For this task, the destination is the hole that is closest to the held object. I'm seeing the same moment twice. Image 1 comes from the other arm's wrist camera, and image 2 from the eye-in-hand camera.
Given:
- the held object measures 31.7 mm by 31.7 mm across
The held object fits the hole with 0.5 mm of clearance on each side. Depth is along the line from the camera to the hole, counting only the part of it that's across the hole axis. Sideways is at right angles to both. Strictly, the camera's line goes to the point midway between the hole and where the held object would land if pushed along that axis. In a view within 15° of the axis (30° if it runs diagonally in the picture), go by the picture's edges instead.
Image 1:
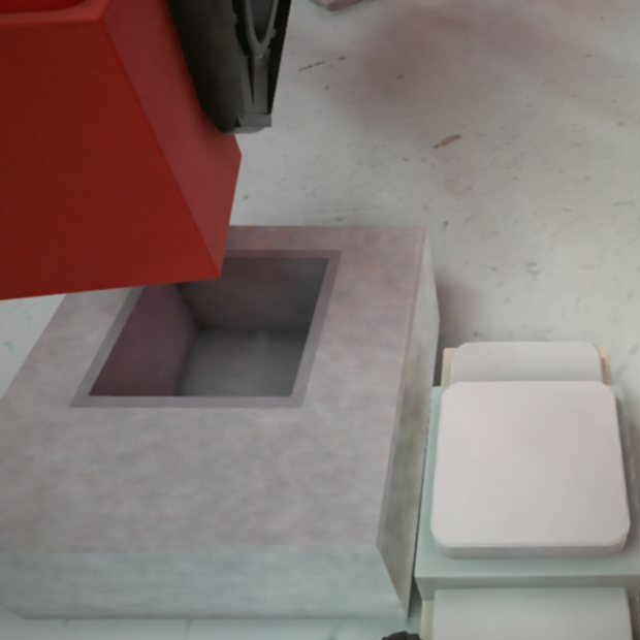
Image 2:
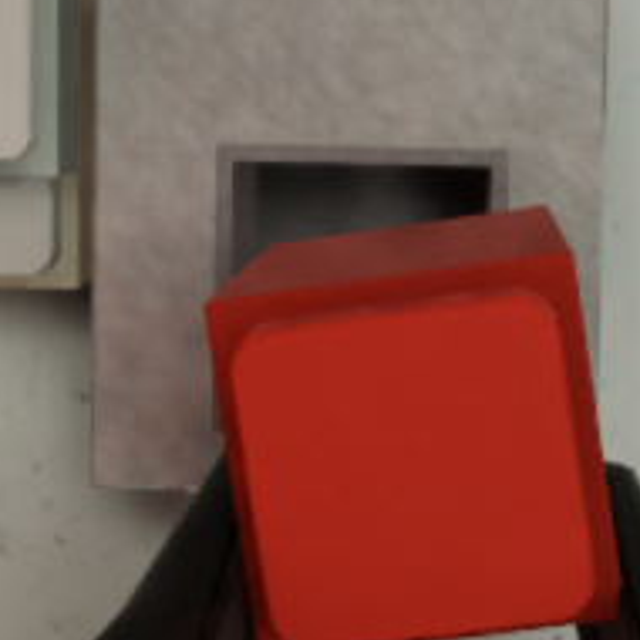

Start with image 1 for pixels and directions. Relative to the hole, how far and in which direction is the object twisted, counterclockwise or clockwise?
It's twisted 10° counterclockwise.
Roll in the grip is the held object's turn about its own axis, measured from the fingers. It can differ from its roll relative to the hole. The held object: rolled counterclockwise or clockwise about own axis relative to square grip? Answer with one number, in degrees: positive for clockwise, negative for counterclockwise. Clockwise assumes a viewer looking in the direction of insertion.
-10
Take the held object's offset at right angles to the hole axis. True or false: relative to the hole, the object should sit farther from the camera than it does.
False
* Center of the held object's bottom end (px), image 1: (129, 220)
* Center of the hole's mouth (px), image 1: (219, 320)
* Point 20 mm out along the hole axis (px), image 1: (175, 235)
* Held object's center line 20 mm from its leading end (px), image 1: (66, 106)
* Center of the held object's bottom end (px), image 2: (428, 362)
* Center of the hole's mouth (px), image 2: (359, 292)
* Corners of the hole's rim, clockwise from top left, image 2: (232, 160), (491, 166), (485, 423), (229, 416)
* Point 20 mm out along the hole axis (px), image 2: (346, 321)
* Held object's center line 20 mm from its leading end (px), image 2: (422, 407)
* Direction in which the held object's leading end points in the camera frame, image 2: [0.05, -0.05, 1.00]
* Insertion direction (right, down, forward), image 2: [0.04, -0.05, 1.00]
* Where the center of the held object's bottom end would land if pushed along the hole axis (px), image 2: (431, 330)
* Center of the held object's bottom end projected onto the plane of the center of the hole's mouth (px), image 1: (176, 301)
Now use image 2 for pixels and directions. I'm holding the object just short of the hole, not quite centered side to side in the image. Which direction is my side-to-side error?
Rightward.
